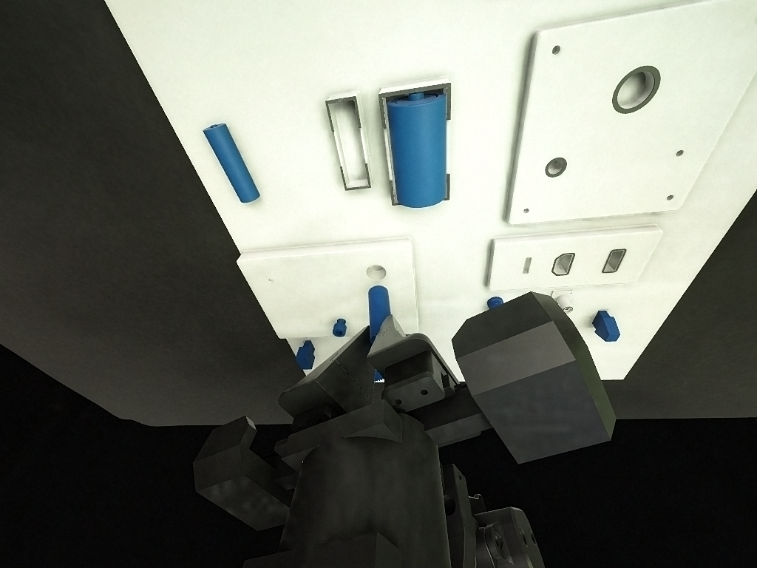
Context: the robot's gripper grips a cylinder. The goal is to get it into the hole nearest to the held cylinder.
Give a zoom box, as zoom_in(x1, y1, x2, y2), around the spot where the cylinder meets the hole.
zoom_in(340, 240, 440, 340)
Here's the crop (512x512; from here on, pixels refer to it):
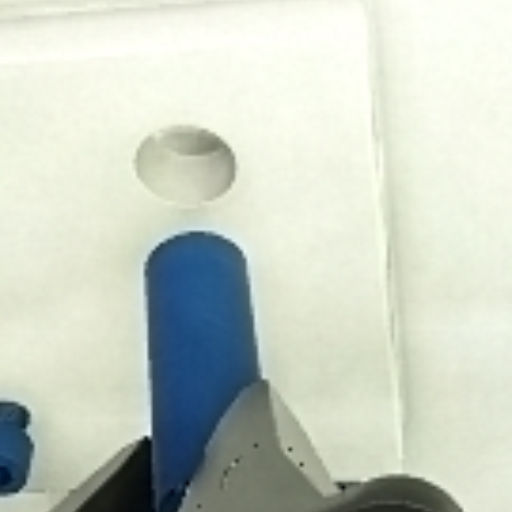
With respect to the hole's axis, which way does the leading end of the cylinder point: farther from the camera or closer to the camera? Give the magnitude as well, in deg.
1° farther
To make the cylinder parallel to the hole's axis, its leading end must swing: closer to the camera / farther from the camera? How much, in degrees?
1° closer
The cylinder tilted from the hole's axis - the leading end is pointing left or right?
Left
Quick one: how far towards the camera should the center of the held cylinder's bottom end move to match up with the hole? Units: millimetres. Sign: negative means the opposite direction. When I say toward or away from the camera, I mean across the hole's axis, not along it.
3.1
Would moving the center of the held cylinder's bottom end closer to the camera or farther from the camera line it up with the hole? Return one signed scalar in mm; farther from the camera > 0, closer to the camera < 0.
-3.1
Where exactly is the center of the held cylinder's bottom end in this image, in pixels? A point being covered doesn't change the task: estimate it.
(195, 268)
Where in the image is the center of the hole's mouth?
(185, 167)
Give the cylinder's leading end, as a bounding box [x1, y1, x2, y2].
[144, 229, 247, 306]
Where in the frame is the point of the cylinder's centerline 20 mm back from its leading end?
(203, 359)
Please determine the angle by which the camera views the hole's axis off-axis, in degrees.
39
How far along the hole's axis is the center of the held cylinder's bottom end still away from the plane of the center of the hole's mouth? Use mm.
20.8 mm
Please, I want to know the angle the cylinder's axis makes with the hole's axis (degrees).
8
